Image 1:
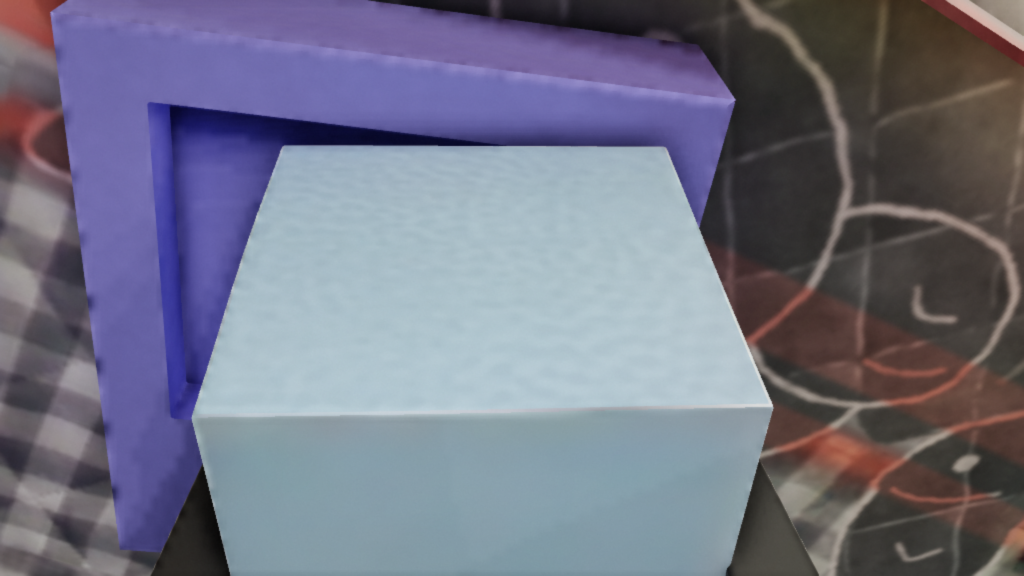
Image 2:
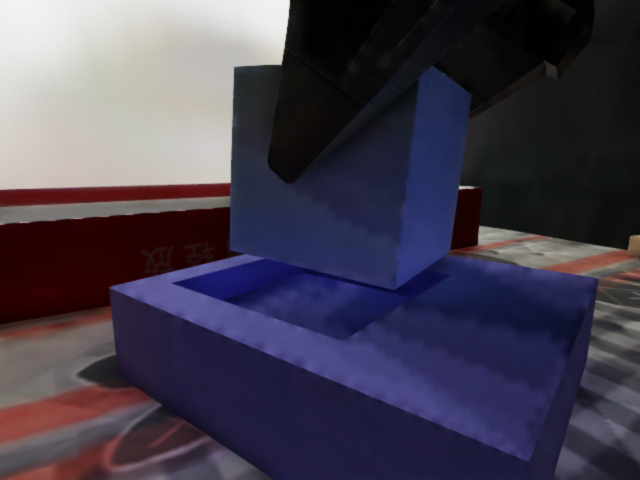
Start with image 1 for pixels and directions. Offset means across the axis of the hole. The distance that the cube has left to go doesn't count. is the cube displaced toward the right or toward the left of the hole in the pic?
toward the right

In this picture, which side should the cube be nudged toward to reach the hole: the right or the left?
It should be nudged toward the left.

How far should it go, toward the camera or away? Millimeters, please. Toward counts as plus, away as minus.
-4.6 mm

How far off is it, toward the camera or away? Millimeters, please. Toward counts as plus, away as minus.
+4.6 mm

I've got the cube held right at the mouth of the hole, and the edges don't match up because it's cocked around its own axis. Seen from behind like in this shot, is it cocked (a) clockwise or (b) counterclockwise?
b

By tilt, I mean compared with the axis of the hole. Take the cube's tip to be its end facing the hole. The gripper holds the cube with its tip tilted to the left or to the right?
The tip is tilted to the left.

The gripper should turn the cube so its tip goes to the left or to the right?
So the tip goes to the right.

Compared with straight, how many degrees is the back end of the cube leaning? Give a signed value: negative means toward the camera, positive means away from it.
+3°

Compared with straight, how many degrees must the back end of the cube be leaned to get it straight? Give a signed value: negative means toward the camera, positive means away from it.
-3°
